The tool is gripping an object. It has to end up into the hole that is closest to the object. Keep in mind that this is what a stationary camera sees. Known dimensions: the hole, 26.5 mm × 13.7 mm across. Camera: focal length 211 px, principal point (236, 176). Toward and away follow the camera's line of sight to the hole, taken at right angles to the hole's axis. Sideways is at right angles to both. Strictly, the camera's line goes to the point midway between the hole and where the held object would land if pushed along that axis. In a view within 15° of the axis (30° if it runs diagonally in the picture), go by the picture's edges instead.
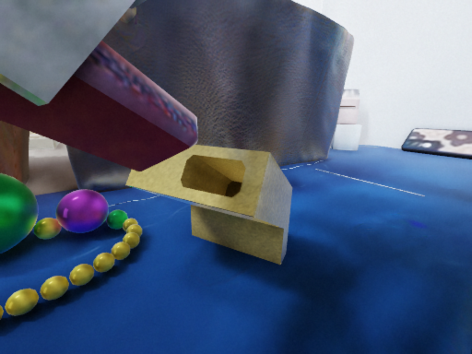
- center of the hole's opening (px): (211, 174)
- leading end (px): (170, 147)
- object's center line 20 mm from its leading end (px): (94, 105)
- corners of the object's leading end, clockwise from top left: (145, 147), (200, 117), (201, 146), (142, 174)
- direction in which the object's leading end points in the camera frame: [0.52, 0.31, 0.79]
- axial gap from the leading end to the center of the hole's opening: 23.7 mm
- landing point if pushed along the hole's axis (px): (211, 172)
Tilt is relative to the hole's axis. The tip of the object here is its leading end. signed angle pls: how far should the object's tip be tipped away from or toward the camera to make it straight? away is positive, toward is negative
+9°
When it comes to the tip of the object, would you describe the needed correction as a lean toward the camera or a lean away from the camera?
Away
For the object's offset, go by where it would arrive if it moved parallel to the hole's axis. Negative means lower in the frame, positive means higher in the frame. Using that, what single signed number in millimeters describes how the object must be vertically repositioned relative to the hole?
-0.6 mm
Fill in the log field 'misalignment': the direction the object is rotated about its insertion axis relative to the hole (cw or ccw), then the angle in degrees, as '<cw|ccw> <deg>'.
ccw 25
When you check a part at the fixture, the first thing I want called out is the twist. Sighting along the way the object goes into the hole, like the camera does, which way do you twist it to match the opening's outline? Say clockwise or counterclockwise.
clockwise
